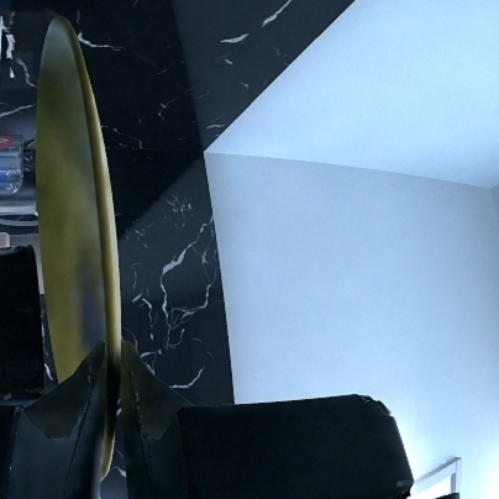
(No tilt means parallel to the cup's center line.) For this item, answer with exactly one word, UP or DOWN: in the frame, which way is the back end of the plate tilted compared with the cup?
UP
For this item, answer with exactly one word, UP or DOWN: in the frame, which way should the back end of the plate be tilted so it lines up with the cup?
DOWN
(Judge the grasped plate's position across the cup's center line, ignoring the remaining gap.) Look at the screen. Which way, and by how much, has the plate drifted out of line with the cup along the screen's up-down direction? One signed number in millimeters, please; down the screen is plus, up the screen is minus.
-36 mm
